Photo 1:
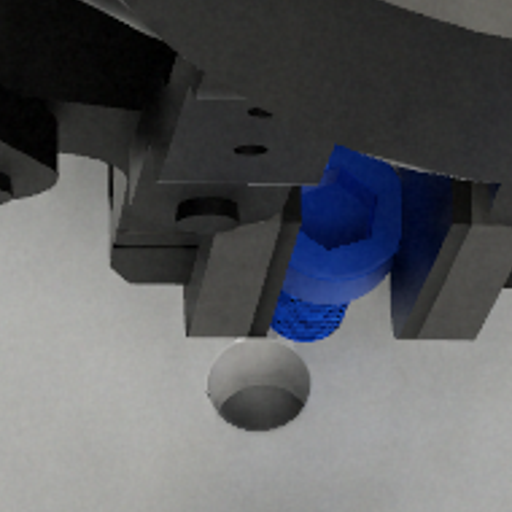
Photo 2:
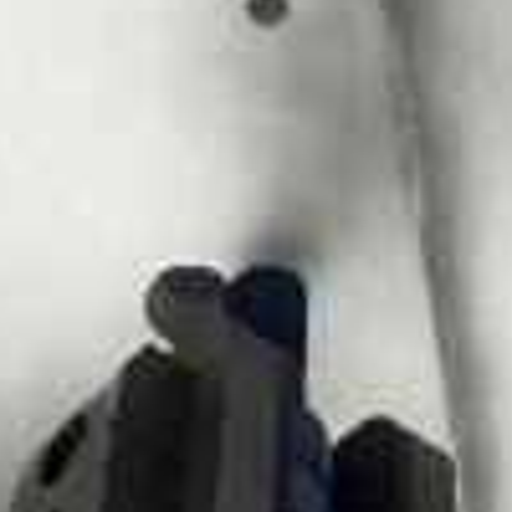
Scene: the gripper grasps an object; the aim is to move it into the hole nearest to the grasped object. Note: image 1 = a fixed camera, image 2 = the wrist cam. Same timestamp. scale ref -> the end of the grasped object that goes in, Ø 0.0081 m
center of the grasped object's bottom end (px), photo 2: (266, 294)

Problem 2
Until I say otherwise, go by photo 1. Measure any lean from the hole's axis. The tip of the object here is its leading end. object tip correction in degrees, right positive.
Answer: 6.7

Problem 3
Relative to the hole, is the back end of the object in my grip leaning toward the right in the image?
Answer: Yes

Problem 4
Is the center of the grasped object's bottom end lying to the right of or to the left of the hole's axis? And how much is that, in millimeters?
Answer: 4.3 mm right
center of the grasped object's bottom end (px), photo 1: (301, 299)

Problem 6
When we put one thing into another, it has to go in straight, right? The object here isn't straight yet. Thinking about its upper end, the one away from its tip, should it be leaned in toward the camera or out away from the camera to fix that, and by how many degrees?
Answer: Out away from the camera, 11.3 degrees.

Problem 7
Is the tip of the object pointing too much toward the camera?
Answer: No

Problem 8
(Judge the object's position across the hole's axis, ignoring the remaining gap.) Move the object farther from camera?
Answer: No

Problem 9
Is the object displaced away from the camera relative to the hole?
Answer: Yes
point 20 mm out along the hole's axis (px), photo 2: (178, 411)
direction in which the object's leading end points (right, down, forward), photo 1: [-0.12, 0.25, 0.96]
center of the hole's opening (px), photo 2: (190, 306)
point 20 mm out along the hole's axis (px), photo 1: (250, 280)
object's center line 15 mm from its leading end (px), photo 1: (318, 251)
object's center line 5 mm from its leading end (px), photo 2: (264, 328)
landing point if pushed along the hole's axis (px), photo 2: (266, 282)
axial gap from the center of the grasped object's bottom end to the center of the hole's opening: 2.5 mm
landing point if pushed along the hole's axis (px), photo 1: (302, 312)
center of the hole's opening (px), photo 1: (258, 383)
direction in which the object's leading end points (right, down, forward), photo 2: [0.08, -0.50, 0.86]

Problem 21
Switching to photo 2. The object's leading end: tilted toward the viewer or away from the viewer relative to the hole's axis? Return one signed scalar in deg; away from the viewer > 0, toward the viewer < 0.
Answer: -13.1

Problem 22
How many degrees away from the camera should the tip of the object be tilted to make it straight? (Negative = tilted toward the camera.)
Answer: 13.1°

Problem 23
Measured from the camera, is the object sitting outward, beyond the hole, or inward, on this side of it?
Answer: Inward

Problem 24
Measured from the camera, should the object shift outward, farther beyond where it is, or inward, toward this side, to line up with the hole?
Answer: Outward
